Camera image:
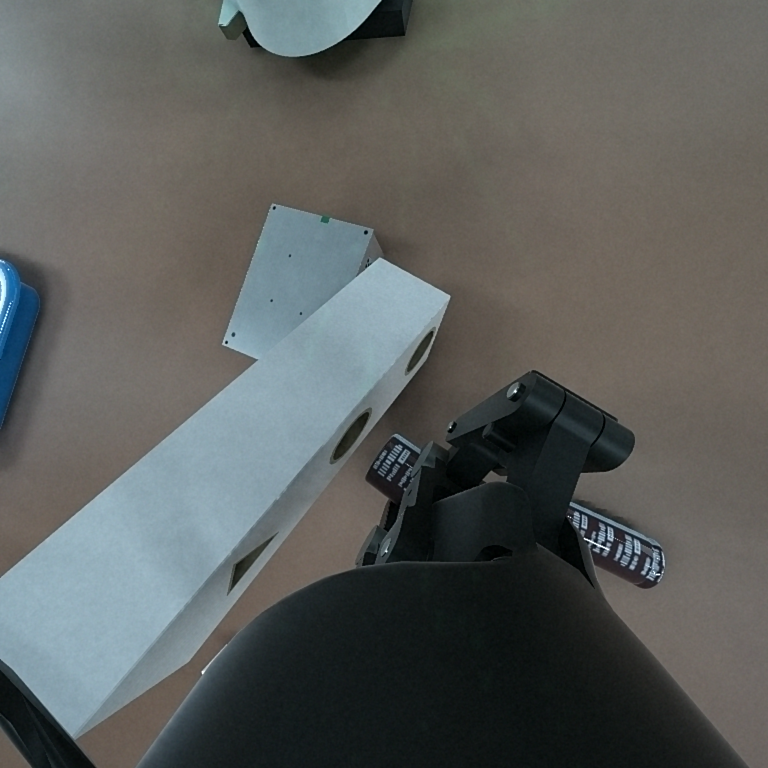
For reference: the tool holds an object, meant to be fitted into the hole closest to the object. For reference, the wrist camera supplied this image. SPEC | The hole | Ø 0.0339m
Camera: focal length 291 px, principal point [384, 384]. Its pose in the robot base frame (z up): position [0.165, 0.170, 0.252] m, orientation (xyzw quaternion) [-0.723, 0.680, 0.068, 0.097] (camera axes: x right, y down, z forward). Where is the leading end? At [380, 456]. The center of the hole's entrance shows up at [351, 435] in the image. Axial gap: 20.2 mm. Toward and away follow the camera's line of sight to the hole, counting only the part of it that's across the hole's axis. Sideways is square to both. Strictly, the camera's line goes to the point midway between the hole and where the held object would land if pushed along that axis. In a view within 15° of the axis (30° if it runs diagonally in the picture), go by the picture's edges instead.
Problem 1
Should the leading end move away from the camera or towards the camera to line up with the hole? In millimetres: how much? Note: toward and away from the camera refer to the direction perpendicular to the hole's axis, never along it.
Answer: Hard to tell from this view: probably between 9.0 mm towards and 3.0 mm away. I'd look again from closer, or from another side.
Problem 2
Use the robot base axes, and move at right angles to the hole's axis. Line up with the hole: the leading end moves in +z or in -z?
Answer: +z
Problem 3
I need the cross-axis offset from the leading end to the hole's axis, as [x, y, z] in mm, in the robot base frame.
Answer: [0.7, -0.4, 3.2]
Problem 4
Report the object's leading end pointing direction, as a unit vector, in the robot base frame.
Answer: [0.48, 0.88, -0.01]
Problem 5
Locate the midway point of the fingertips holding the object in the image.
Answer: [422, 483]
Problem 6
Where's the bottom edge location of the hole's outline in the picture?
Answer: [334, 460]
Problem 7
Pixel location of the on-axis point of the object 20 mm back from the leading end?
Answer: [408, 476]
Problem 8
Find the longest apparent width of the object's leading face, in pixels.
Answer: 56 px
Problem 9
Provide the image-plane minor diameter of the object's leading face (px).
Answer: 6 px
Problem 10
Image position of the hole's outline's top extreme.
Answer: [368, 412]
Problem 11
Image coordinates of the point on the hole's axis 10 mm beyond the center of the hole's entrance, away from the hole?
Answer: [365, 445]
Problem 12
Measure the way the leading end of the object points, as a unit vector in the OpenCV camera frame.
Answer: [-0.82, -0.53, 0.23]
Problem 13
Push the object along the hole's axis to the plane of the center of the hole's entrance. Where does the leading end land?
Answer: [353, 436]
